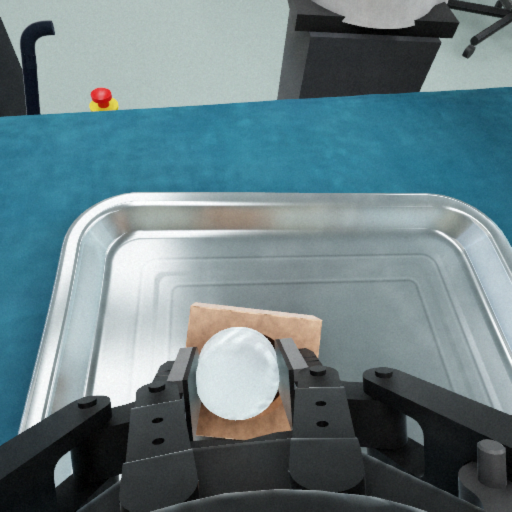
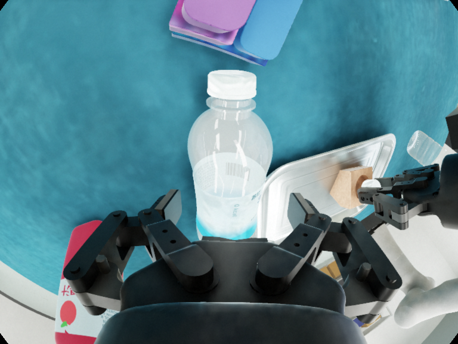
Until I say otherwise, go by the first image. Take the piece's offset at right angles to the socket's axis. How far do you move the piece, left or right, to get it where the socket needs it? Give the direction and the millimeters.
4.2 mm right
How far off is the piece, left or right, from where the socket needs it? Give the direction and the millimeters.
4.2 mm left
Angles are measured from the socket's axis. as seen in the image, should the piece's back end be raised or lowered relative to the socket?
it should be raised.
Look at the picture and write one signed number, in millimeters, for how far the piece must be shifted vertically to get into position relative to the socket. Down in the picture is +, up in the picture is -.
+5.7 mm
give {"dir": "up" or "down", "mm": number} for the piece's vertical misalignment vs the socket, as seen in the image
{"dir": "up", "mm": 5.7}
